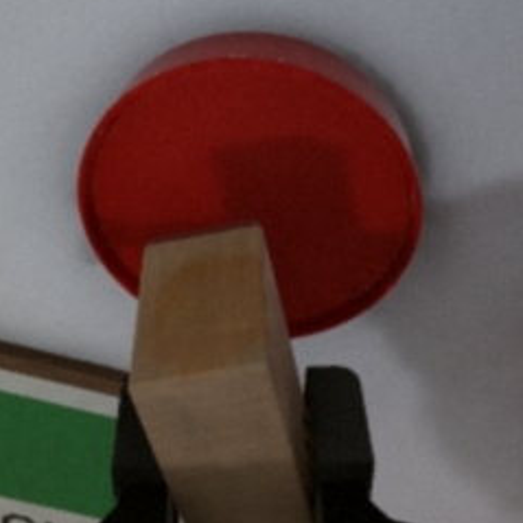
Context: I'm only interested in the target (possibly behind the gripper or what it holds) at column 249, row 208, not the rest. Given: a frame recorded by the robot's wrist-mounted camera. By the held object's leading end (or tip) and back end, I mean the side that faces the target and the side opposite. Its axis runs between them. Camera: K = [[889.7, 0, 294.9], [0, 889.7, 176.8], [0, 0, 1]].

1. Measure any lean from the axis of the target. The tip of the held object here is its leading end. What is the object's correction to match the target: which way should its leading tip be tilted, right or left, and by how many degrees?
Right, 7 degrees

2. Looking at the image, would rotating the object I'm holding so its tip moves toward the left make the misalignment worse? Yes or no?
Yes

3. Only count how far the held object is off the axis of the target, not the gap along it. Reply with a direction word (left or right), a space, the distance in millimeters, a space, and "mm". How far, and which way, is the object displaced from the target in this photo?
right 1.3 mm

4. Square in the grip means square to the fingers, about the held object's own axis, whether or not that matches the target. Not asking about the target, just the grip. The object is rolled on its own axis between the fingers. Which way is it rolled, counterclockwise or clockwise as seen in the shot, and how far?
Counterclockwise, 13°

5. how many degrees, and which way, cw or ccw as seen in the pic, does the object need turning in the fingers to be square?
13° cw

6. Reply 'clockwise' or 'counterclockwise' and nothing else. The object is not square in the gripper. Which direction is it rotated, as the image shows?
counterclockwise

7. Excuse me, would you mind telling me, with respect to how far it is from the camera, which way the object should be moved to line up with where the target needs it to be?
Nearer the camera

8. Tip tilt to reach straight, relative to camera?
2° toward the camera.

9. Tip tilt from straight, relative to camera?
2° away from the camera.
